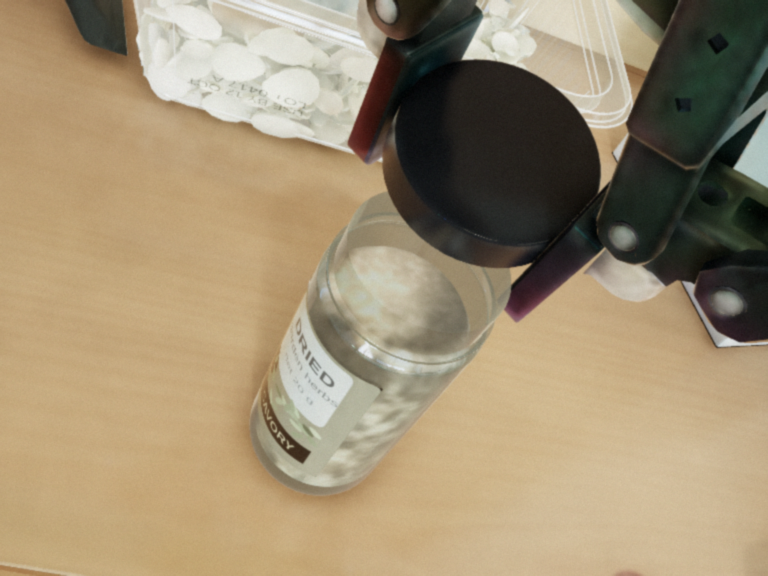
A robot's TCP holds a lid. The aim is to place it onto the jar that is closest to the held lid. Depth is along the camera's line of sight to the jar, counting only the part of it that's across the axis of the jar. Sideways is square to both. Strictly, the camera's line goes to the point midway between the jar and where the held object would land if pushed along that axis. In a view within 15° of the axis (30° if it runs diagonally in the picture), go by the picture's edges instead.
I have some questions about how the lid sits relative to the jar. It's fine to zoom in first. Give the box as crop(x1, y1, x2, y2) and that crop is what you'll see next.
crop(210, 0, 590, 380)
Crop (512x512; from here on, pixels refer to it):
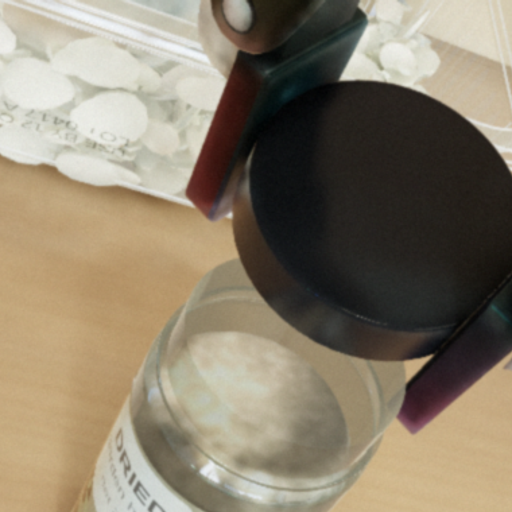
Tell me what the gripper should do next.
Tilt the lid's top 15 deg away from the viewer, pivoting on its leading end. Move the lid 20 mm toward the viewer. Then push it straight on.
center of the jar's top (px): [298, 345]
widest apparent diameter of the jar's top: 239 px
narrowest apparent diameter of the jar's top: 169 px
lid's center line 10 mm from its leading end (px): [391, 199]
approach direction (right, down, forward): [-0.34, 0.56, 0.75]
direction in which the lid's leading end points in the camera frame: [-0.23, 0.38, 0.90]
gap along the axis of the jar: 9 mm
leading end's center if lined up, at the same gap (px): [323, 308]
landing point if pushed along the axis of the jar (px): [343, 272]
